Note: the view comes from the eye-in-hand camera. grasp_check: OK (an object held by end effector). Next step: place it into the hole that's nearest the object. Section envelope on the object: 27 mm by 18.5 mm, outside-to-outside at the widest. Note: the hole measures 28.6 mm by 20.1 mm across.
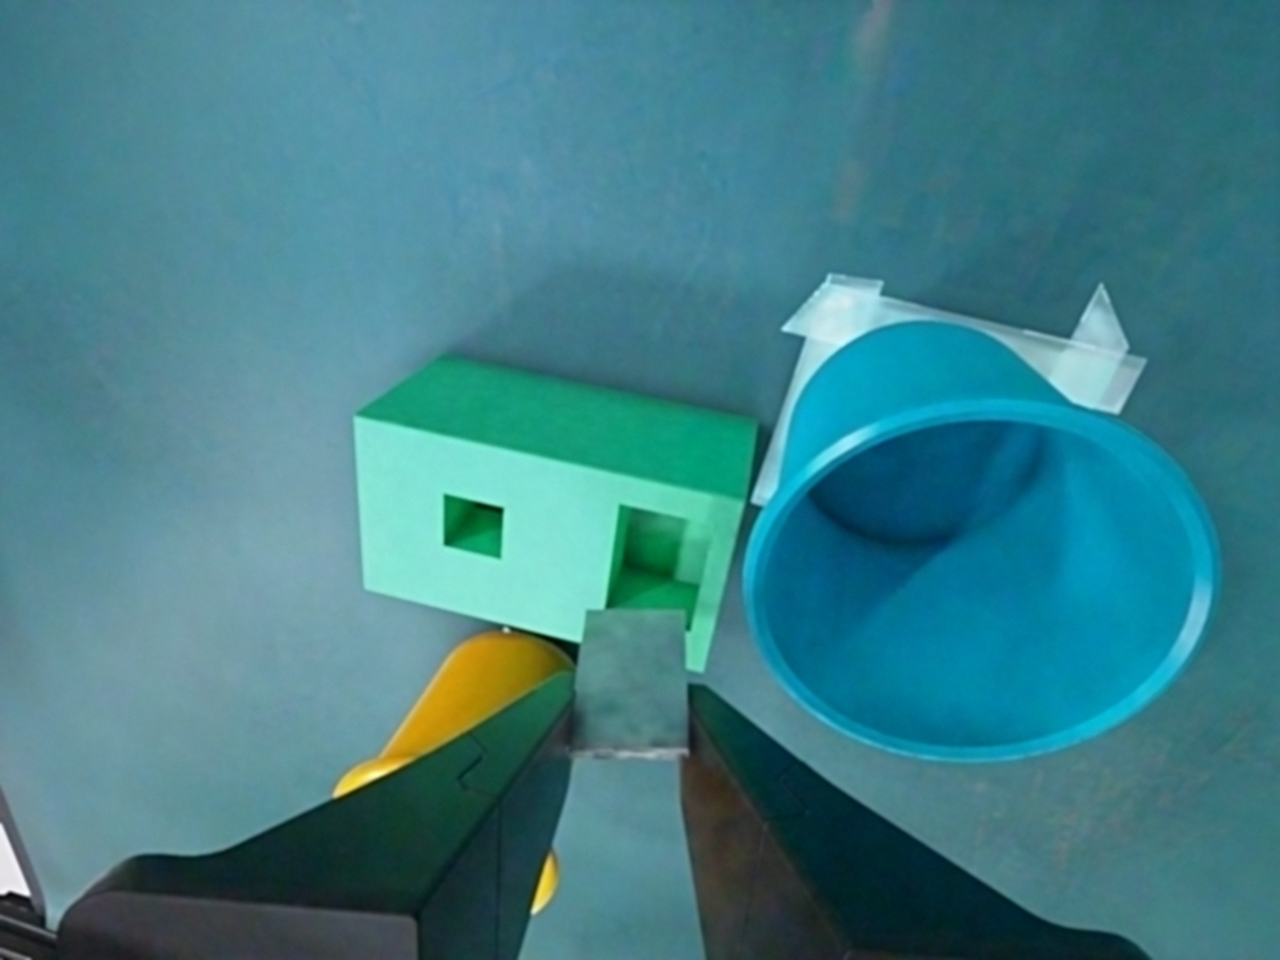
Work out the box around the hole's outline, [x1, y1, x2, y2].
[603, 503, 714, 632]
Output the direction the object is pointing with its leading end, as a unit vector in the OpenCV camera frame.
[0.04, -0.56, 0.83]
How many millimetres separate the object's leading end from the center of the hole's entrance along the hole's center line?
19 mm
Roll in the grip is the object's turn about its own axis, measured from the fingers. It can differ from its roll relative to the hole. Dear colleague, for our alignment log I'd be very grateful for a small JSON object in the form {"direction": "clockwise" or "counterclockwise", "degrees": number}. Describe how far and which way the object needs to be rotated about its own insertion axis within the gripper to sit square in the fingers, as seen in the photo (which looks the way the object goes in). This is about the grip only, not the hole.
{"direction": "clockwise", "degrees": 5}
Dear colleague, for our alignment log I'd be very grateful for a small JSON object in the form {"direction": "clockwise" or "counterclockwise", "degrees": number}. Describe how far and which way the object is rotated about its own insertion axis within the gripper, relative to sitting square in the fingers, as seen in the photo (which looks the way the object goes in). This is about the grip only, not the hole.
{"direction": "counterclockwise", "degrees": 5}
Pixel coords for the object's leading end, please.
(636, 658)
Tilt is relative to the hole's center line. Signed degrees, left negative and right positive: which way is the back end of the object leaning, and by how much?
+11°
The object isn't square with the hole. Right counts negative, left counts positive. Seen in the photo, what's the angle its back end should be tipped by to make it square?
11°
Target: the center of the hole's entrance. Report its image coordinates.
(656, 570)
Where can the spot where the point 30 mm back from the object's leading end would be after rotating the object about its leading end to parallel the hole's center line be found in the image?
(598, 784)
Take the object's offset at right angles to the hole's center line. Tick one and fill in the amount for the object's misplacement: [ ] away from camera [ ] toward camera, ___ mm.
Away from camera, 8 mm
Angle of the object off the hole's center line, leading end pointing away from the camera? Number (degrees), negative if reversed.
-4
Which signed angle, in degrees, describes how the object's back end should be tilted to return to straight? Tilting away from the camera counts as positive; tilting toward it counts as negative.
-4°
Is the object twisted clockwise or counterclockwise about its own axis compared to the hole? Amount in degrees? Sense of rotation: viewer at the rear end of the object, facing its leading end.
Counterclockwise, 8°
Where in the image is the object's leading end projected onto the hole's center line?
(638, 625)
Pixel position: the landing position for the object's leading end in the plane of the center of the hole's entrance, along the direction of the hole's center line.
(654, 601)
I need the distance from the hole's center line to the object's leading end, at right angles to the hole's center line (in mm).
8 mm
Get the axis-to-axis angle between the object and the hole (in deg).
11°
